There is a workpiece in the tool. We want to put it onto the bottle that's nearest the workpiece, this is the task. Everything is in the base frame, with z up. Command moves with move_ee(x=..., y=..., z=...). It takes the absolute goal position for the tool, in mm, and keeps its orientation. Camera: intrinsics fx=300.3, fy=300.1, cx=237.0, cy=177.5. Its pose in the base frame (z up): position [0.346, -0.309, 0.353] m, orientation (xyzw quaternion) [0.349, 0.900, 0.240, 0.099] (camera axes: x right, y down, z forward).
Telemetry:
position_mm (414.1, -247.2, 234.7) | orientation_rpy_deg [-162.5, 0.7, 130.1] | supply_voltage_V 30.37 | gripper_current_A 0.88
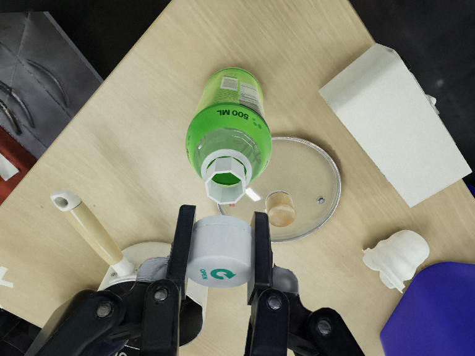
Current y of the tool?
-247.2 mm
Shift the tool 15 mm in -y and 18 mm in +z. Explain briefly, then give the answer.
Now at (414.1, -247.2, 234.7)
Move by (0.0, -15.0, 18.0)
x: 414.1 + 0.0 = 414.1
y: -247.2 - 15.0 = -262.2
z: 234.7 + 18.0 = 252.7
=> move_ee(x=414.1, y=-262.2, z=252.7)
